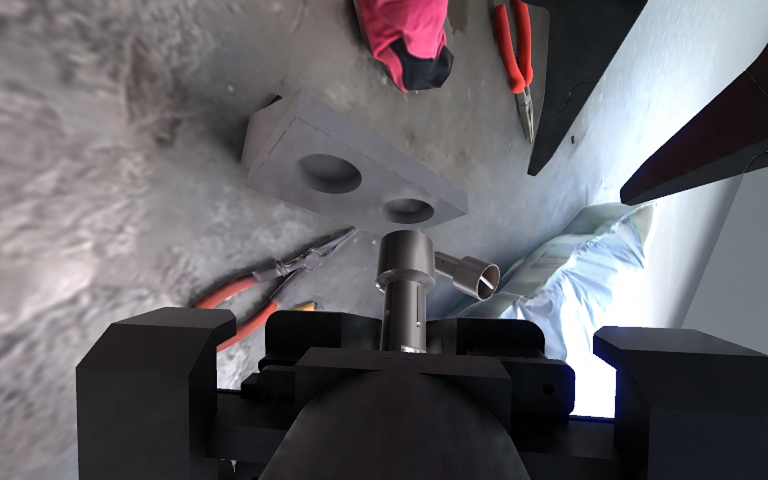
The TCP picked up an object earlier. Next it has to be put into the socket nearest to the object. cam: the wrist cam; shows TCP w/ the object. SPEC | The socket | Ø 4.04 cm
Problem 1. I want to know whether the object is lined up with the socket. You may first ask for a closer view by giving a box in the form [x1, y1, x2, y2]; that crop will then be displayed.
[290, 160, 540, 410]
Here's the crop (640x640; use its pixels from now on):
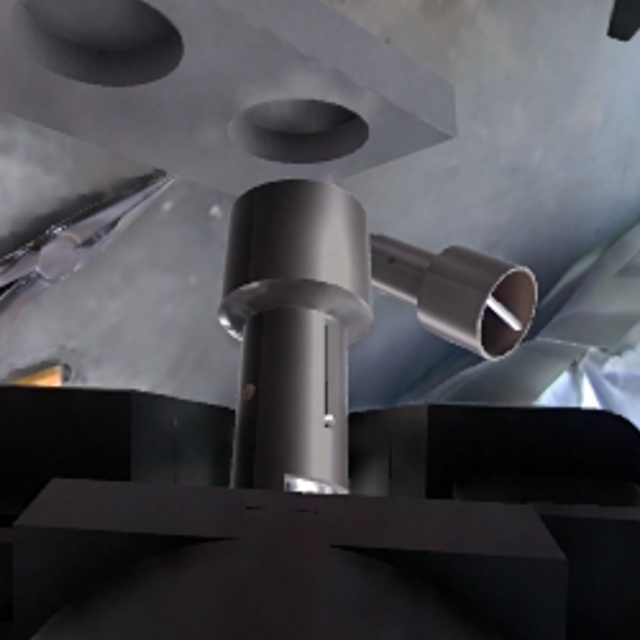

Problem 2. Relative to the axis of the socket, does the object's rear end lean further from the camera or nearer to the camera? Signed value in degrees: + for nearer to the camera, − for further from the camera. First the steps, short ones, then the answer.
If it were straight, the object would be seen about 70° from end-on
It's seen about 54° from end-on
Its rear end leans 70 - 54 = 16° nearer to the camera, so its leading end points further from the camera
So: 16

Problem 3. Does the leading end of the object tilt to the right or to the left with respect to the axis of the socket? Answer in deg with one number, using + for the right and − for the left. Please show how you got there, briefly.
Leading end at (297, 221)
50 mm back along its center line: (292, 392)
If it were straight, that would be at (292, 406)
The difference has a component of 0.8 px to the left
At about 4.09 px/mm, that's 0.8 / 4.09 = 0.2 mm
Its rear end leans asin(0.2 / 50) = 0° that way
So: 0

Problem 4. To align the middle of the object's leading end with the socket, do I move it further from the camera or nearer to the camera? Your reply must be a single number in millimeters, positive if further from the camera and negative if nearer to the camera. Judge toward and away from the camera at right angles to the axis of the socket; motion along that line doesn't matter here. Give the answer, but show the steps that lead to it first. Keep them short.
Leading end at (297, 221), socket at (297, 134)
Gap along the axis ≈ 25.4 mm
Pushed straight in, it lands at (299, 140)
Its miss has a component of 6.3 px further from the camera
Scale that way ≈ 1.57 px/mm
Offset = 6.3 / 1.57 = 4.0 mm
So: -4.0

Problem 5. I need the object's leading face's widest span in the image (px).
140 px

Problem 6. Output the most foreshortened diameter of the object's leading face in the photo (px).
83 px

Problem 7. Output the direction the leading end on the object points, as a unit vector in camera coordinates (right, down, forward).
[0.07, -0.79, 0.61]
